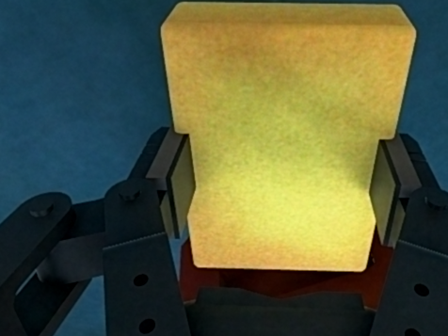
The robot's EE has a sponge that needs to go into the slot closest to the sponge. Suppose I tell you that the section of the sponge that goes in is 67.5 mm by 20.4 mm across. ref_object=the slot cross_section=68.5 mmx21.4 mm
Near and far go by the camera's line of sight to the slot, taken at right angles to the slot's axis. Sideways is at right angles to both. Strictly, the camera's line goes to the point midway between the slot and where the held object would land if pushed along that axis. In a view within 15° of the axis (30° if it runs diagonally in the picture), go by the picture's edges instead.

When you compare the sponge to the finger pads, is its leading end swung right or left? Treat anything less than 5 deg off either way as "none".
none

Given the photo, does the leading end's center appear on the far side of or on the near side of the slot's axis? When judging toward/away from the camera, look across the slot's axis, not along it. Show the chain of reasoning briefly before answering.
Leading end at (279, 250), slot at (292, 267)
Gap along the axis ≈ 16.0 mm
Pushed straight in, it lands at (290, 269)
Its miss has a component of 1.6 px to the near side
Scale that way ≈ 2.02 px/mm
Offset = 1.6 / 2.02 = 0.8 mm
Answer: near side

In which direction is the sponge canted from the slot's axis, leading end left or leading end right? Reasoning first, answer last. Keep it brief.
Leading end at (279, 250)
50 mm back along its center line: (280, 155)
If it were straight, that would be at (234, 169)
The difference has a component of 46.9 px right
At about 2.95 px/mm, that's 46.9 / 2.95 = 15.9 mm
Its tail end leans asin(15.9 / 50) = 19° that way, so its leading end points left
Answer: left

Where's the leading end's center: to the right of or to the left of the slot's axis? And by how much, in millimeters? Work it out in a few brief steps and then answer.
Leading end at (279, 250), slot at (292, 267)
Gap along the axis ≈ 16.0 mm
Pushed straight in, it lands at (290, 269)
Its miss has a component of 2.2 px left
Scale that way ≈ 2.32 px/mm
Offset = 2.2 / 2.32 = 0.9 mm
Answer: left, 0.9 mm

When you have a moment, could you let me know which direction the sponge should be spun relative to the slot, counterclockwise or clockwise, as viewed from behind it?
Counterclockwise

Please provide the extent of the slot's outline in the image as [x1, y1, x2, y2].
[218, 223, 375, 314]

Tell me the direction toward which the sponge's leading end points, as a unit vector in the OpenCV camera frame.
[0.01, 0.83, 0.56]

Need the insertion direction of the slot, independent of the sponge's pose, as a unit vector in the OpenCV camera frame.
[0.31, 0.73, 0.60]
